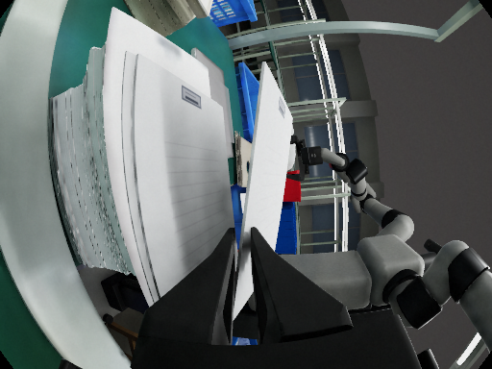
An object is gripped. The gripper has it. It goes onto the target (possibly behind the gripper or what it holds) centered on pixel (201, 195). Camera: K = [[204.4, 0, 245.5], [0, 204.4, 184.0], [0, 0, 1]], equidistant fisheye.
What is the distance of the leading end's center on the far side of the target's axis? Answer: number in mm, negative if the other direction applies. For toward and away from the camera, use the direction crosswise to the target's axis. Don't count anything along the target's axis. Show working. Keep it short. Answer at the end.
Leading end at [269, 195], target at [201, 195]
Gap along the axis ≈ 39.1 mm
Pushed straight on, it lands at [222, 198]
Its miss has a component of 20.5 px to the far side
Scale that way ≈ 0.6 px/mm
Offset = 20.5 / 0.6 = 34.2 mm
Answer: 34.2
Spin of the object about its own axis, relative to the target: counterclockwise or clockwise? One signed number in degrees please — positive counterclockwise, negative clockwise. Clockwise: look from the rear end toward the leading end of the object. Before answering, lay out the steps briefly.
Across its leading end, its midline runs from [256, 283] to [281, 97]
Matched to the target, that would run from [257, 281] to [280, 95]
So it's rolled about 3° clockwise
Answer: -3
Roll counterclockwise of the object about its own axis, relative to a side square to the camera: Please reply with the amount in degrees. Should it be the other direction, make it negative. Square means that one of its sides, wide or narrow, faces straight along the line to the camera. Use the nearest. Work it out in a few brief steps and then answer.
Across its leading end, its midline runs from [256, 283] to [281, 97]
Square to the camera, that would run from [253, 287] to [283, 101]
So it's rolled about 6° counterclockwise
Answer: 6
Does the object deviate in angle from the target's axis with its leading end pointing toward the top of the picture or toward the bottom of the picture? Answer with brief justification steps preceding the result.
Leading end at [269, 195]
10 mm back along its center line: [282, 197]
If it were straight, that would be at [282, 194]
The difference has a component of 3.0 px toward the bottom of the picture
At about 1.34 px/mm, that's 3.0 / 1.34 = 2.2 mm
Its rear end leans asin(2.2 / 10) = 13° that way, so its leading end points toward the top of the picture
Answer: Up
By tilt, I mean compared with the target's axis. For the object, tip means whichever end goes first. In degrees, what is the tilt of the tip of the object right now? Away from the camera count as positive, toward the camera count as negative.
+3°
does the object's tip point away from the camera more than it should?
yes
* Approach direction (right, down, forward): [-0.95, 0.09, 0.29]
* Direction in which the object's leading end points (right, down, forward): [-0.93, -0.14, 0.34]
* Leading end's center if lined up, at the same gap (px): [259, 191]
